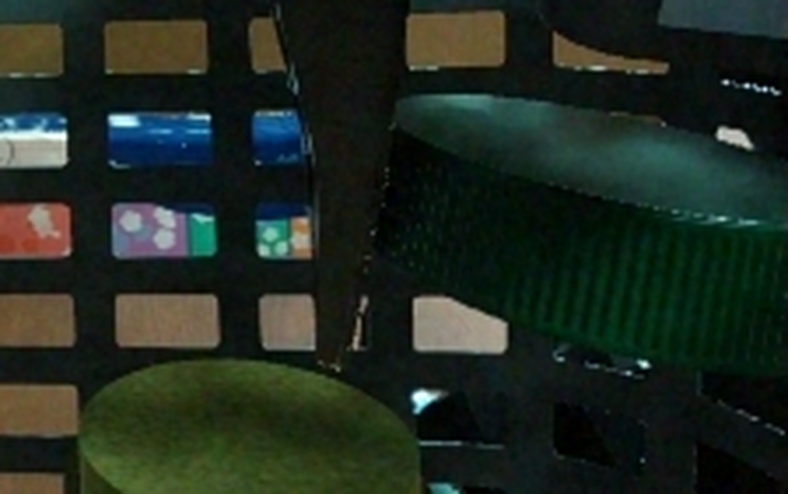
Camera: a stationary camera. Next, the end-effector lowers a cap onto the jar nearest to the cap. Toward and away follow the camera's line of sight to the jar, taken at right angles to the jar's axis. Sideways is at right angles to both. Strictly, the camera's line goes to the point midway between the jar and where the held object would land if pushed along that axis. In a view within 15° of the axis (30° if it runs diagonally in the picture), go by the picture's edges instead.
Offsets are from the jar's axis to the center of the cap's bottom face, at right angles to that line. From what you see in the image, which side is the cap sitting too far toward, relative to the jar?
The right
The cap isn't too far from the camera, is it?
No, it isn't.
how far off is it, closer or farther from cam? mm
closer, 2.7 mm
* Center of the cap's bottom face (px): (582, 272)
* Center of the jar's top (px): (242, 432)
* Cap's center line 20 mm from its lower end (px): (603, 150)
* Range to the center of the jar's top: 23.9 cm
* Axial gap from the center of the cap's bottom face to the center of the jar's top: 36.5 mm
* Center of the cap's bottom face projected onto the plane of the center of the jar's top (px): (581, 492)
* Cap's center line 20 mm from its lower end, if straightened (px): (583, 148)
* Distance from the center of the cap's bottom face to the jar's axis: 53.0 mm
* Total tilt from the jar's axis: 8.4°
